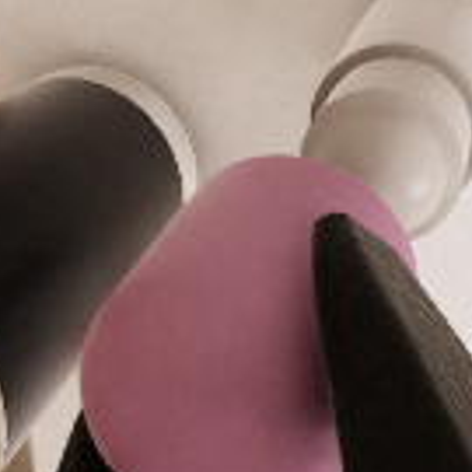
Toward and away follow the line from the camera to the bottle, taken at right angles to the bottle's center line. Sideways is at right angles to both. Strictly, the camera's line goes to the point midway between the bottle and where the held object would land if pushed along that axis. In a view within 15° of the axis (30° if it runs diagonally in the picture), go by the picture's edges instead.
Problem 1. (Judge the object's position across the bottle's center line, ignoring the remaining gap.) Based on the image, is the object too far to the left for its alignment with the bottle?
Yes
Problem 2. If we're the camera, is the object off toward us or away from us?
away from us
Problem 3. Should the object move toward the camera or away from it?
toward
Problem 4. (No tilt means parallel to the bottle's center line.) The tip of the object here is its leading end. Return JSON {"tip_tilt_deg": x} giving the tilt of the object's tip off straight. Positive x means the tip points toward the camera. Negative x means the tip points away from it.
{"tip_tilt_deg": 4.6}
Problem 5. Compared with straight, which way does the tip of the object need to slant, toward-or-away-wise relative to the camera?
Away from the camera
